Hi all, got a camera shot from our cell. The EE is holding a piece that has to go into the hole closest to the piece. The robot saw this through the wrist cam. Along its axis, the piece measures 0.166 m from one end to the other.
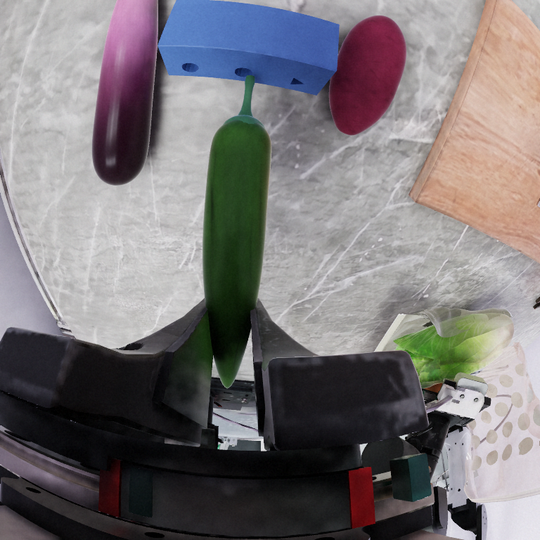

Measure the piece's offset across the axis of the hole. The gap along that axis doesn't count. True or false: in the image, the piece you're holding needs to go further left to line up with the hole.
True

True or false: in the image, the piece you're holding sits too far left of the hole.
False

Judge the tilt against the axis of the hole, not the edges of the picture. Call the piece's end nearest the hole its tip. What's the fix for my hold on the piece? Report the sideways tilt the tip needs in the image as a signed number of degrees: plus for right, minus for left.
3.1°

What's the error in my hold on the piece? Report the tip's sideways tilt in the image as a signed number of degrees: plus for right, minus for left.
-3.1°
